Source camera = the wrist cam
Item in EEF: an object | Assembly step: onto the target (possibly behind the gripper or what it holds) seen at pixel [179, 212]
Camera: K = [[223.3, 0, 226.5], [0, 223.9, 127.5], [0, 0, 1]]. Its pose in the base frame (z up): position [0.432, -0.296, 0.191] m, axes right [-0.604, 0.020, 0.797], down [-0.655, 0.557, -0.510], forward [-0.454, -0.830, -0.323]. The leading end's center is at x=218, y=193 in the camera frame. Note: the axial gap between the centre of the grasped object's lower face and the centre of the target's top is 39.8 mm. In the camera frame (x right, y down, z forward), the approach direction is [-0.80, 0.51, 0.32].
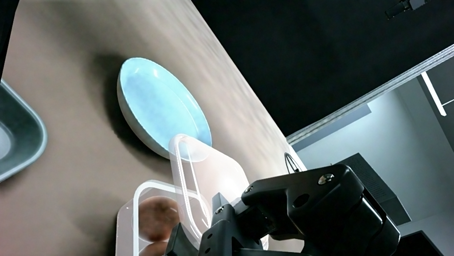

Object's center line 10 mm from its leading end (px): x=227, y=188
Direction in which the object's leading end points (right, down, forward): [-0.75, 0.59, 0.29]
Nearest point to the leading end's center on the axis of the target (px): x=214, y=193
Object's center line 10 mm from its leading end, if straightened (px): x=227, y=189
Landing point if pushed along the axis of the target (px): x=184, y=211

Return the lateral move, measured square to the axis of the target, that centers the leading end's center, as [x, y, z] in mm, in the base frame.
[6.2, 3.7, 0.0]

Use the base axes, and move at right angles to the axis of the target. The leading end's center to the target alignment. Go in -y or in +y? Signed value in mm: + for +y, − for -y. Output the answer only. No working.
3.7

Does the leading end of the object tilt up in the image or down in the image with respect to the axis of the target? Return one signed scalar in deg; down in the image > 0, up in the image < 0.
6

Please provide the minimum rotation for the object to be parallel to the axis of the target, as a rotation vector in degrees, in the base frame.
[-4, -4, 0]

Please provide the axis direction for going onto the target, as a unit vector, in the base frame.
[0.00, 0.00, -1.00]

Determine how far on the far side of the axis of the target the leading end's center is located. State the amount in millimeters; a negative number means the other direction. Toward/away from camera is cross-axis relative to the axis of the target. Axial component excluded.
6.9

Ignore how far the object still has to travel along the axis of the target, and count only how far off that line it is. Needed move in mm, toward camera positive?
6.9 mm

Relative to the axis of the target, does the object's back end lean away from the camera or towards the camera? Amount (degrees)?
0°

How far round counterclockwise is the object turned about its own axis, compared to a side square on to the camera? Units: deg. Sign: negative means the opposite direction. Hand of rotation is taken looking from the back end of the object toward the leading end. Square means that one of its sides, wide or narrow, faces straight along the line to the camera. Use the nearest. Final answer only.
-30
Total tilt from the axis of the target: 6°
